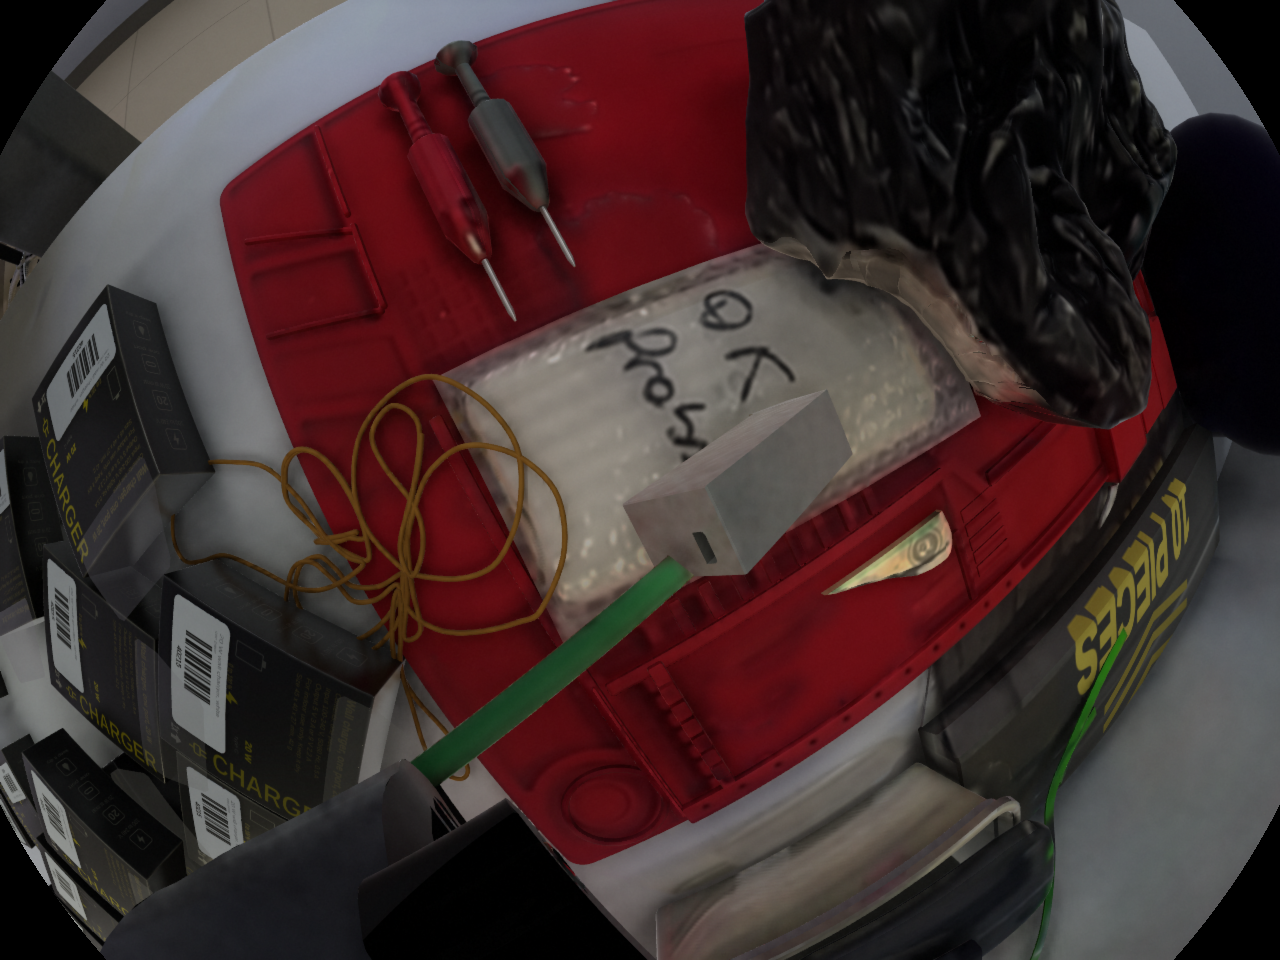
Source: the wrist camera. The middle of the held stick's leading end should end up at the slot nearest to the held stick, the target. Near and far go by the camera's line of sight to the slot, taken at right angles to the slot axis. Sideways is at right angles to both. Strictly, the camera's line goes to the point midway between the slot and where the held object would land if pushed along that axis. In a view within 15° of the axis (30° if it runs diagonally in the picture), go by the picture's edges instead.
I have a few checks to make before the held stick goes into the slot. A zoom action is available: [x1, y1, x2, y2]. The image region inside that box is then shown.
[610, 520, 750, 660]
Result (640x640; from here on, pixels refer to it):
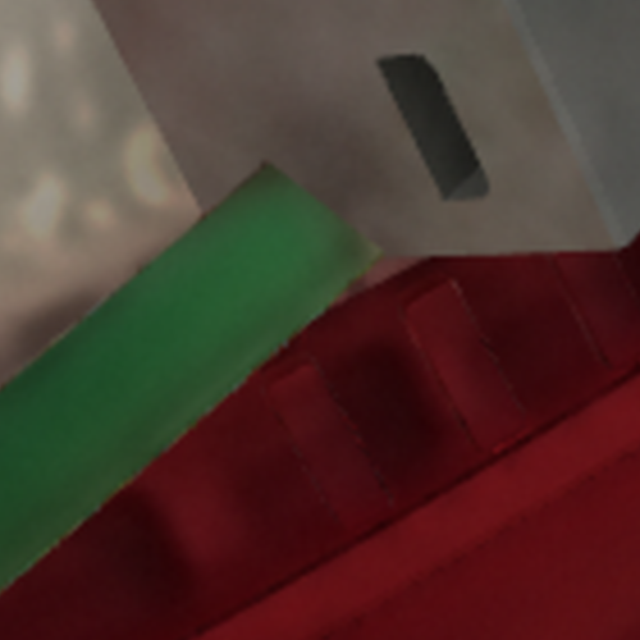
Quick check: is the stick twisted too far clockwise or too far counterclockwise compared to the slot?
counterclockwise
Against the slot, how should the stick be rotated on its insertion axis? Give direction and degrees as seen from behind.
Clockwise 24°
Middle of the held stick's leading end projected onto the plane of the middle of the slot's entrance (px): (372, 177)
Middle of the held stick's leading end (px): (335, 210)
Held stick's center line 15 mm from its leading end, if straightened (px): (119, 399)
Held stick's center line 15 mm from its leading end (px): (121, 395)
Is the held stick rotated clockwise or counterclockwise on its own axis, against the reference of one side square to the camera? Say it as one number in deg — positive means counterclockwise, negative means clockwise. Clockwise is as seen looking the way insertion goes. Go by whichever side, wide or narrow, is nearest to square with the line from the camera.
-1
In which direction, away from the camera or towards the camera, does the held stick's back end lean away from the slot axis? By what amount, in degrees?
1° towards
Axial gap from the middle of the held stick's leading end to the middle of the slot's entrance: 2.9 mm
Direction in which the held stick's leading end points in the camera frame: [0.65, -0.42, 0.63]
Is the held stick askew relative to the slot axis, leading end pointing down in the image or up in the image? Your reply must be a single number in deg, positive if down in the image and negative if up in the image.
0
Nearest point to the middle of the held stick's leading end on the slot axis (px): (398, 162)
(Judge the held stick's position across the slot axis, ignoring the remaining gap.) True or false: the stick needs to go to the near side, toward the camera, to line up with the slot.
True
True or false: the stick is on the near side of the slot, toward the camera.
False
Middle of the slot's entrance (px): (435, 128)
